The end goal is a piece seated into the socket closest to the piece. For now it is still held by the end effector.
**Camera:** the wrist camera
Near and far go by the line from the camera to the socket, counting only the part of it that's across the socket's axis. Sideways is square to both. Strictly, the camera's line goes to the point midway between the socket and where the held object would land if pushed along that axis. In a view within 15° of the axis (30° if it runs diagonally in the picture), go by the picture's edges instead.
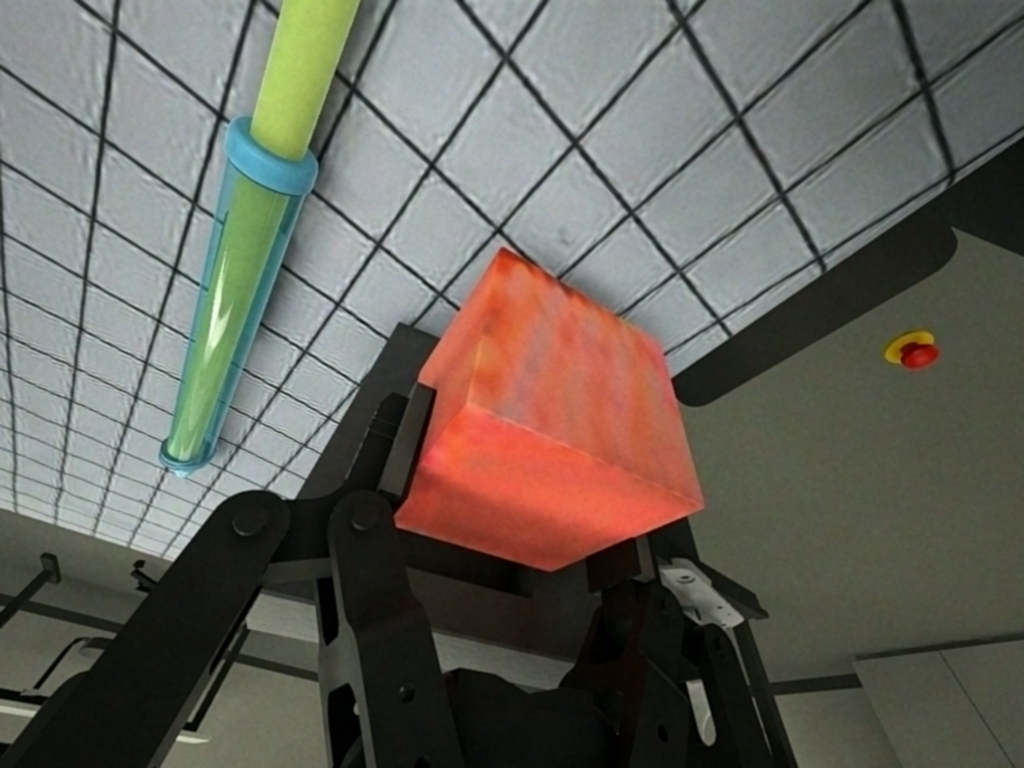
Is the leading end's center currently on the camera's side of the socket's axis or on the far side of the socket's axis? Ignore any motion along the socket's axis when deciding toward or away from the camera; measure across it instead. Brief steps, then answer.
Leading end at (480, 464), socket at (457, 484)
Gap along the axis ≈ 10.8 mm
Pushed straight in, it lands at (472, 477)
Its miss has a component of 13.6 px away from the camera
Scale that way ≈ 1.99 px/mm
Offset = 13.6 / 1.99 = 6.8 mm
=> Far side
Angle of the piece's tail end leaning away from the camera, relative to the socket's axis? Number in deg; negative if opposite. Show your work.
Leading end at (480, 464)
50 mm back along its center line: (549, 397)
If it were straight, that would be at (533, 383)
The difference has a component of 1.8 px towards the camera
At about 1.83 px/mm, that's 1.8 / 1.83 = 1.0 mm
Its tail end leans asin(1.0 / 50) = 1° that way, so its leading end points away from the camera
=> -1
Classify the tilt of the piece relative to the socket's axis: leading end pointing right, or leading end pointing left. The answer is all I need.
Left
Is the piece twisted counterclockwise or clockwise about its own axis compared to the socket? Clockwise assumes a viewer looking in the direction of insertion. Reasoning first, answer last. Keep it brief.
Across its leading end, its midline runs from (398, 432) to (552, 491)
Matched to the socket, that would run from (399, 430) to (552, 494)
So it's rolled about 2° counterclockwise
=> Counterclockwise
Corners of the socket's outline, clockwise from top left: (397, 393), (540, 445), (536, 600), (326, 546)
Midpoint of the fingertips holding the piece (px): (519, 444)
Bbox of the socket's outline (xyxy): [326, 393, 540, 600]
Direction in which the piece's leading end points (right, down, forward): [-0.51, 0.58, 0.64]
